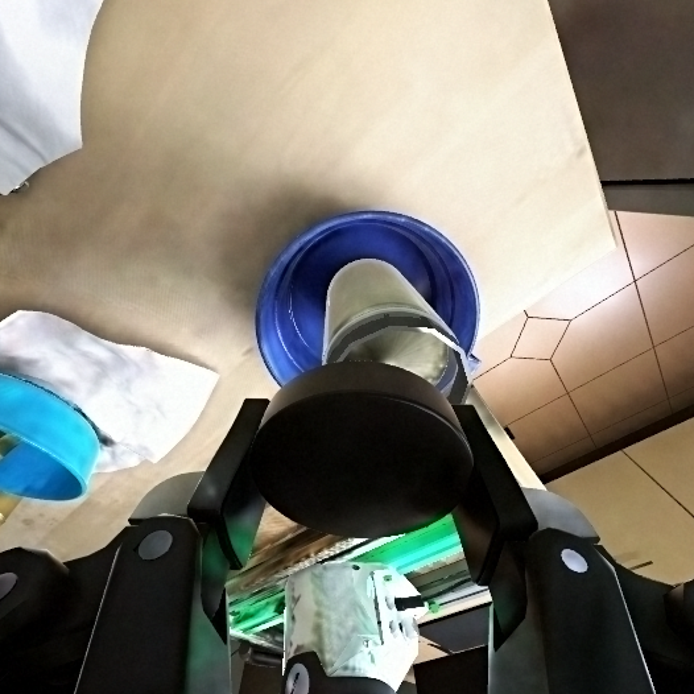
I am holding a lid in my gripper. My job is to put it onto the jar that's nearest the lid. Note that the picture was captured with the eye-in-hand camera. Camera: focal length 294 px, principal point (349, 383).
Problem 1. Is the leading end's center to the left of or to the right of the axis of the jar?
Left
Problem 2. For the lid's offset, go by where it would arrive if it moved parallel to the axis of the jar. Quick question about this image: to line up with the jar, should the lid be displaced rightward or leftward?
It should be displaced rightward.
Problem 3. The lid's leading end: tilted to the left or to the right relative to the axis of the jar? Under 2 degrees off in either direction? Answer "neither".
Right
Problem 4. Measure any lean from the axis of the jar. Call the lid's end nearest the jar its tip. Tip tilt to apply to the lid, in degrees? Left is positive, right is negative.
+3°
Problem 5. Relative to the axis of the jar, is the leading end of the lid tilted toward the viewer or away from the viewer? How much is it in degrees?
Away, 1 degree
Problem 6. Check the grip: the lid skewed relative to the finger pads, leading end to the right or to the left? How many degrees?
0 degrees
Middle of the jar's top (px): (397, 393)
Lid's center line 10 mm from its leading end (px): (360, 471)
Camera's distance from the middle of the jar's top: 9.4 cm
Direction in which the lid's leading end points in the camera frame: [0.02, -0.55, 0.84]
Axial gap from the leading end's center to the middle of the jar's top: 17 mm
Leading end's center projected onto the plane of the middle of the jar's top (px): (356, 403)
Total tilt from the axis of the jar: 3 degrees
